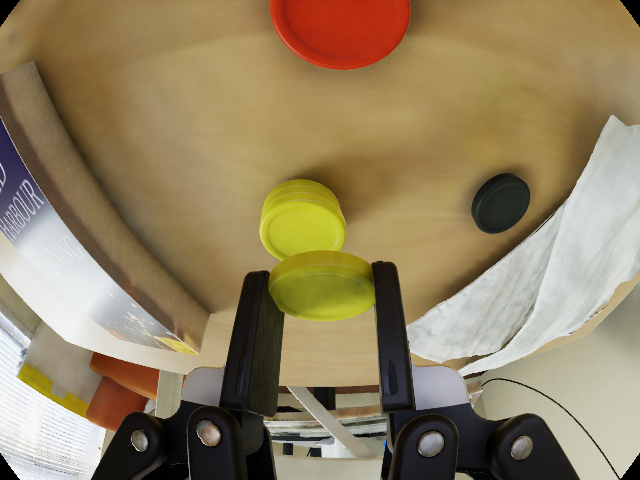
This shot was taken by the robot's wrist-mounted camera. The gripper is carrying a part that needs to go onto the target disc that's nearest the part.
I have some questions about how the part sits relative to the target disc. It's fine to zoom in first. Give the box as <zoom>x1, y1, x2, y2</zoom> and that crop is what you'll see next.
<zoom>210, 140, 450, 380</zoom>
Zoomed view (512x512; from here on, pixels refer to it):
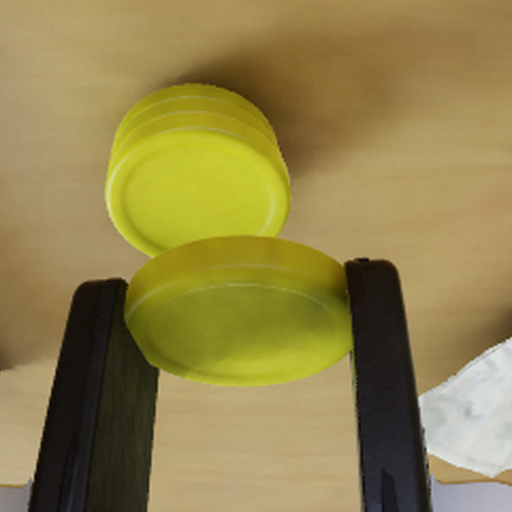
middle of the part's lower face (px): (242, 304)
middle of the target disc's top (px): (197, 207)
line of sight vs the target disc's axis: 42 deg
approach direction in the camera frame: [0.00, -0.67, 0.74]
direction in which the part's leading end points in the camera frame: [0.01, -0.75, 0.66]
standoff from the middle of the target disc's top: 22.9 mm
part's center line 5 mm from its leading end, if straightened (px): (243, 334)
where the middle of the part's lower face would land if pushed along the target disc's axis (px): (241, 195)
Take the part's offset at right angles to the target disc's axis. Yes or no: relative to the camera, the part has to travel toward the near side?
No
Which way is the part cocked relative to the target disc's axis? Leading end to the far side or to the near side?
near side
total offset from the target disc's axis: 7.9 mm
